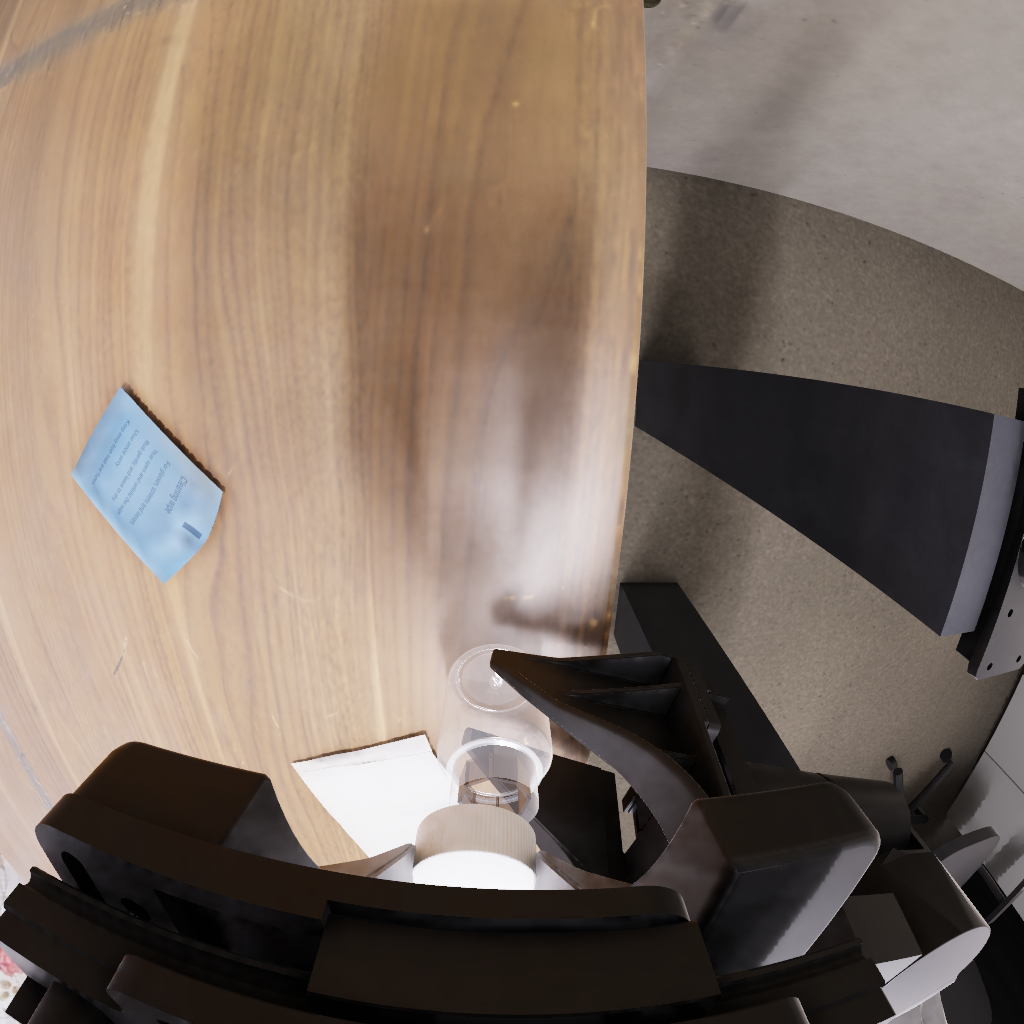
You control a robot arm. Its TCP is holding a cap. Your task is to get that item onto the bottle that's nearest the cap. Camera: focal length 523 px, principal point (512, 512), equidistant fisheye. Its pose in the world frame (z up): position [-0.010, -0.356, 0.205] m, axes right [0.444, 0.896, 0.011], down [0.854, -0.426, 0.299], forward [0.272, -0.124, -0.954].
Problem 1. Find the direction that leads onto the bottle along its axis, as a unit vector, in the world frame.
[0.00, 0.00, -1.00]
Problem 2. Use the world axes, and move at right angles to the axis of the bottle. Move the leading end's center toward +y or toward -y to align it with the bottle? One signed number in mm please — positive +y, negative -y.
+0.3
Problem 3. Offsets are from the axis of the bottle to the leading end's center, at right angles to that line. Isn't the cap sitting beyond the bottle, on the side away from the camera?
No
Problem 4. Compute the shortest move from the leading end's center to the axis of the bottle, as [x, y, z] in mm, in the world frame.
[10.5, 0.3, 0.0]
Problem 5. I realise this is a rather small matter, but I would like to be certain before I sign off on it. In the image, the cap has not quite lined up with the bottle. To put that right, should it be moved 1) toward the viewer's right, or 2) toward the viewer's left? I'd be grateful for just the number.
1
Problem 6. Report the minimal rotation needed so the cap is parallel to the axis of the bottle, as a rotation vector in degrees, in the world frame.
[0, 0, 0]
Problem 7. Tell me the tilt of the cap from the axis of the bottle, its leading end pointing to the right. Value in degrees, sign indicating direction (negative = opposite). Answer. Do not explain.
-0.1
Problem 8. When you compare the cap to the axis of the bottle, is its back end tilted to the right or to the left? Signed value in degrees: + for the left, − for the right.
-0.1
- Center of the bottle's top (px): (493, 801)
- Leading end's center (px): (476, 839)
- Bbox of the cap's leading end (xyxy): [416, 803, 535, 870]
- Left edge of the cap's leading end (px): (416, 835)
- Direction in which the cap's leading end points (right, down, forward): [-0.01, -0.29, 0.96]
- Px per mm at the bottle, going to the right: 2.8
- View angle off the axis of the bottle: 49.1°
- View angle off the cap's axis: 53.1°
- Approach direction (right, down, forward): [-0.01, -0.30, 0.95]
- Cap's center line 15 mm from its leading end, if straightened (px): (474, 878)
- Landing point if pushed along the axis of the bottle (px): (479, 784)
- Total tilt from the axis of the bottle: 0.3°
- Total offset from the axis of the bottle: 10.6 mm
